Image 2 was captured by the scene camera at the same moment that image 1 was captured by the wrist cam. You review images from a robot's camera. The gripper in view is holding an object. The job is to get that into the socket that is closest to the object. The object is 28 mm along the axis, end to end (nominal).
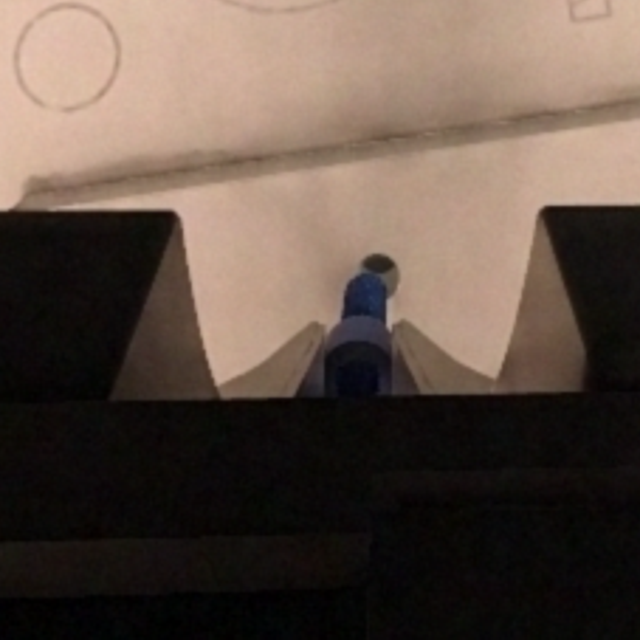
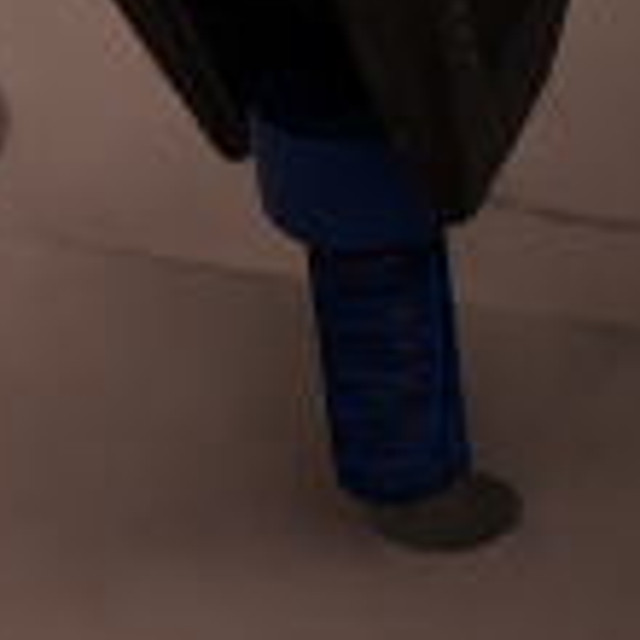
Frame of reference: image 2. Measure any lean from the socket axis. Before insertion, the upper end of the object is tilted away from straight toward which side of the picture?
Left
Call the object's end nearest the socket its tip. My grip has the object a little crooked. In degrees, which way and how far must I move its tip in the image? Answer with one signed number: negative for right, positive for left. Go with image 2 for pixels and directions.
2.7°
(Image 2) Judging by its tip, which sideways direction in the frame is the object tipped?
Right
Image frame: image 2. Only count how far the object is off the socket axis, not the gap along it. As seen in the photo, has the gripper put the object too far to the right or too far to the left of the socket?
It has put it too far to the left.
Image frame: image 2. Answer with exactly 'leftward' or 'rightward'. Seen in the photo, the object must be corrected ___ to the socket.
rightward
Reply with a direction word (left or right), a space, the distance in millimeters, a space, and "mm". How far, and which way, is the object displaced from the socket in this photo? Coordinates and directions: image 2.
left 2.4 mm
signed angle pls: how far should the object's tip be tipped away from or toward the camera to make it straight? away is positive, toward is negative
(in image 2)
-3.6°
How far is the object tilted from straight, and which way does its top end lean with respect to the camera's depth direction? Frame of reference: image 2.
3.6 degrees, top end toward the camera
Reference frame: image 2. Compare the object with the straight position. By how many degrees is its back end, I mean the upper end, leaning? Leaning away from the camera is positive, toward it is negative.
-3.6°
